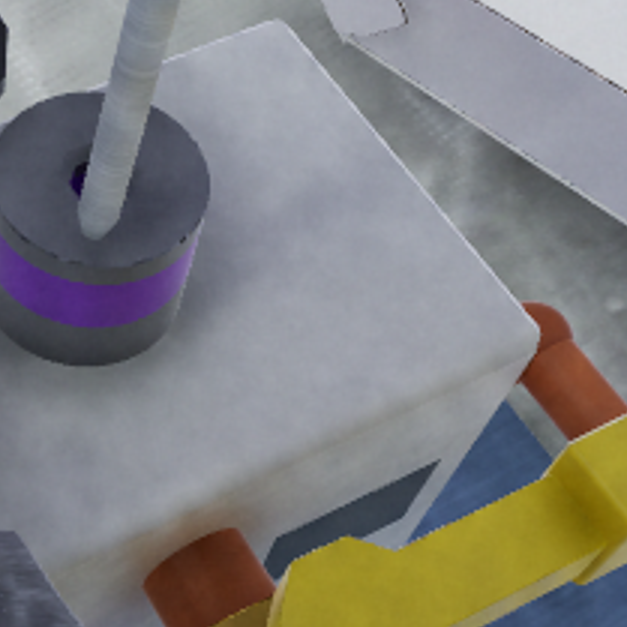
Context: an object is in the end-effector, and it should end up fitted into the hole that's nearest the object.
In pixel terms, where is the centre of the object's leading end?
(93, 231)

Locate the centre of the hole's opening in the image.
(99, 174)

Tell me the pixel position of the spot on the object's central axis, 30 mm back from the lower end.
(135, 70)

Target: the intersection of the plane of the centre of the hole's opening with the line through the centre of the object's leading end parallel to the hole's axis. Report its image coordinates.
(92, 235)

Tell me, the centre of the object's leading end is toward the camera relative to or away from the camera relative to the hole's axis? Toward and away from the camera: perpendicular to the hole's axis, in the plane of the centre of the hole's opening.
Toward
